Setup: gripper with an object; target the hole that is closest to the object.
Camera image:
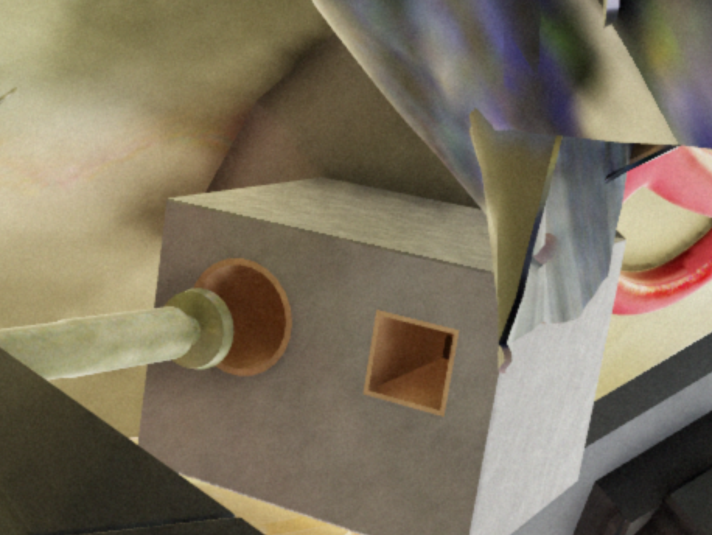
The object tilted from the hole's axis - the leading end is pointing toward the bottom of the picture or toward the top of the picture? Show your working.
Leading end at (206,327)
30 mm back along its center line: (69,348)
If it were straight, that would be at (72,366)
The difference has a component of 18.0 px toward the top of the picture
At about 8.66 px/mm, that's 18.0 / 8.66 = 2.1 mm
Its rear end leans asin(2.1 / 30) = 4° that way, so its leading end points toward the bottom of the picture
=> Down
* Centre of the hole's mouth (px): (239,317)
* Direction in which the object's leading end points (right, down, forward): [0.53, -0.09, 0.84]
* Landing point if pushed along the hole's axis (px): (226,321)
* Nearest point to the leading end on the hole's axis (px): (219,323)
